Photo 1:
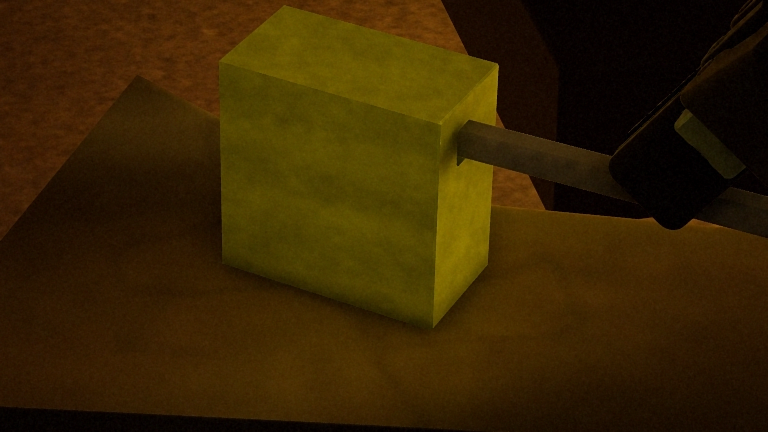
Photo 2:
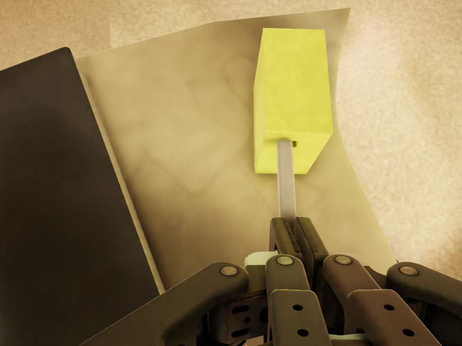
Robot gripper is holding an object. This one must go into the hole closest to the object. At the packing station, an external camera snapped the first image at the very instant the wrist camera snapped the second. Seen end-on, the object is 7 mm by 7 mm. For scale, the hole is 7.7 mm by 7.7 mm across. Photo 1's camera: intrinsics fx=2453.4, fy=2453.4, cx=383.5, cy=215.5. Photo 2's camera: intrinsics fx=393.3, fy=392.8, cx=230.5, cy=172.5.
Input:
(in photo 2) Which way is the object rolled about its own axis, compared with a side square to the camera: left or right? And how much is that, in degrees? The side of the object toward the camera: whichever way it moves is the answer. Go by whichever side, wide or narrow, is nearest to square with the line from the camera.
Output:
Unclear from this view: probably between 9° left and 23° right. I'd look again from closer, or from another side.
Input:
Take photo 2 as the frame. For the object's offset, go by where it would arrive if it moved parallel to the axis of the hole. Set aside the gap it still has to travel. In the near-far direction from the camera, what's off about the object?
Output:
It's too near the camera.
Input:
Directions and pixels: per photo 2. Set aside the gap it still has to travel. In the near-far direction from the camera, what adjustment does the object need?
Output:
Move it farther from the camera.
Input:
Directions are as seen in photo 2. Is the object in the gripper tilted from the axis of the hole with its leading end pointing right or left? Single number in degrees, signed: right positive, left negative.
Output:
0
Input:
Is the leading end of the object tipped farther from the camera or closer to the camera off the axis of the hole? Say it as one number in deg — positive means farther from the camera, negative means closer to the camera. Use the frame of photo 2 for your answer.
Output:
1
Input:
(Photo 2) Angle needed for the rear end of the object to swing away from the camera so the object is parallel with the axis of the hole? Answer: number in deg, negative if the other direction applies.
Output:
1
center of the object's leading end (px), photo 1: (463, 137)
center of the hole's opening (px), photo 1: (464, 146)
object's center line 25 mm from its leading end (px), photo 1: (564, 164)
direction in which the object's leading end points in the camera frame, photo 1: [-0.89, -0.25, 0.38]
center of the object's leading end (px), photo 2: (284, 142)
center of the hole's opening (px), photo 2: (289, 144)
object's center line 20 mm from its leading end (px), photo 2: (285, 182)
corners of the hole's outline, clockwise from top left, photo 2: (283, 140), (299, 141), (296, 147), (280, 147)
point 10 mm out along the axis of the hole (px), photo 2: (290, 163)
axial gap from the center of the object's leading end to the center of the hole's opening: 0.0015 m
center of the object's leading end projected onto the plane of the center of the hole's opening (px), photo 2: (284, 140)
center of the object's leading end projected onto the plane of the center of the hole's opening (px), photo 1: (458, 136)
